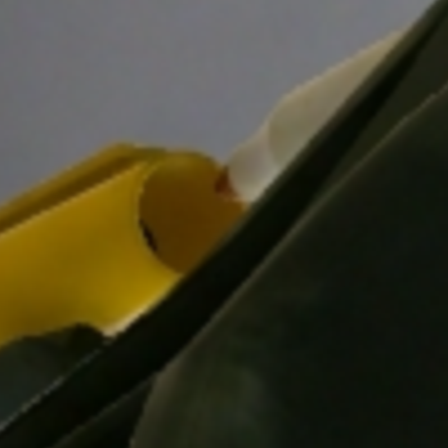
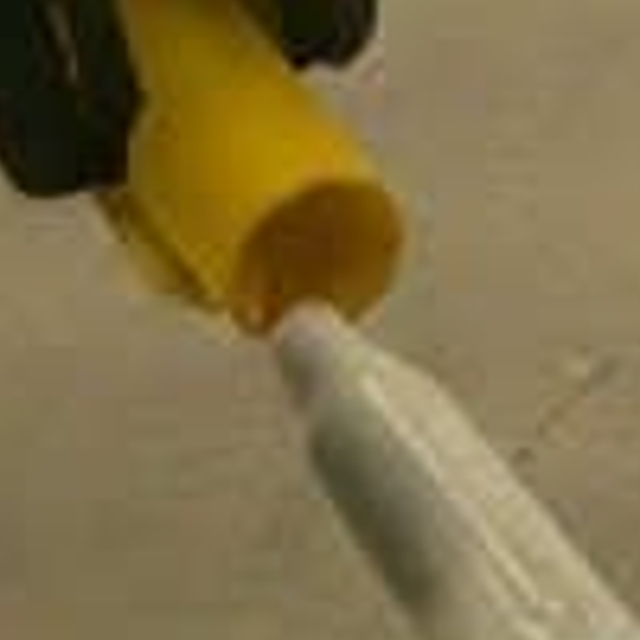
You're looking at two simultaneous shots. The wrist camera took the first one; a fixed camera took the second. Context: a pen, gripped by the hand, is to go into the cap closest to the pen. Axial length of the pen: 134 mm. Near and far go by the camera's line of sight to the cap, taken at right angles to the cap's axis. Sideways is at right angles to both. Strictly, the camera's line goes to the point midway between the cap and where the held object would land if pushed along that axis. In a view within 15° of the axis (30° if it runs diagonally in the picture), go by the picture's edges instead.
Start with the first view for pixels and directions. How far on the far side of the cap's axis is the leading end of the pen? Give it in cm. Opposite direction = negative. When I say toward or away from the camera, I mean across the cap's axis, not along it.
0.29
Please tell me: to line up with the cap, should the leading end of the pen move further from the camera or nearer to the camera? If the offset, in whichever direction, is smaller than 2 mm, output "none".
nearer
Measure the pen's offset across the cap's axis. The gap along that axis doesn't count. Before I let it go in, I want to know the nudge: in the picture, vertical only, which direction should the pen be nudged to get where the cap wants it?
Down
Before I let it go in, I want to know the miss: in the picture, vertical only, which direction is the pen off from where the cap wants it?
Up
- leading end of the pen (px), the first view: [219, 189]
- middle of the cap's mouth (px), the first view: [191, 217]
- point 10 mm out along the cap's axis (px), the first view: [261, 182]
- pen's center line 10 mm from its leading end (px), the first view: [289, 153]
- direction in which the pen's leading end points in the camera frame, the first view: [-0.58, 0.34, 0.74]
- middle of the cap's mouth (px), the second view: [315, 261]
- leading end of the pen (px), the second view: [270, 290]
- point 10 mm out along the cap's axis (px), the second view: [397, 367]
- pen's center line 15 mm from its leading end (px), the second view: [393, 457]
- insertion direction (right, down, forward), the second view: [-0.40, -0.47, 0.79]
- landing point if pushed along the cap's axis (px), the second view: [264, 281]
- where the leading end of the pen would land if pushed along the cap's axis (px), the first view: [213, 192]
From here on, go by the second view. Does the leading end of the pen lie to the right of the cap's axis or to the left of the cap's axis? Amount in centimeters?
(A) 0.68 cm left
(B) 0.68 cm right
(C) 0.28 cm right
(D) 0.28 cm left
D
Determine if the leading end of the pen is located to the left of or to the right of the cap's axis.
left
